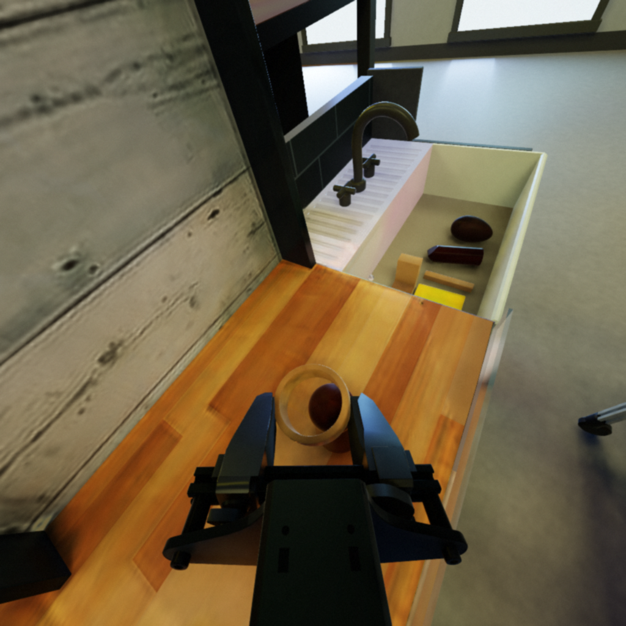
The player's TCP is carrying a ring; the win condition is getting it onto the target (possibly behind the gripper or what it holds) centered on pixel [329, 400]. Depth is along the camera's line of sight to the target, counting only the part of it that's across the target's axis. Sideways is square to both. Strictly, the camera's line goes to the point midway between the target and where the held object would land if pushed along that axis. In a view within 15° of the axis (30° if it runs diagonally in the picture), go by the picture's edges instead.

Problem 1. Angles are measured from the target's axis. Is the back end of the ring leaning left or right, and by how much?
Left, 4°
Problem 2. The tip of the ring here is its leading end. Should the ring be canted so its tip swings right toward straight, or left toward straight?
Left
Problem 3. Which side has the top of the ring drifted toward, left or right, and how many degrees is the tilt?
Left, 4°
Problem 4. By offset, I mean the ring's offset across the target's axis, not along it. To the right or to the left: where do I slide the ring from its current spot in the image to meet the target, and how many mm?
To the right, 9 mm
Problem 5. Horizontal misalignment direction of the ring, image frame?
left
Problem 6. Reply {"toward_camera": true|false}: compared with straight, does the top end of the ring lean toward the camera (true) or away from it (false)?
{"toward_camera": true}
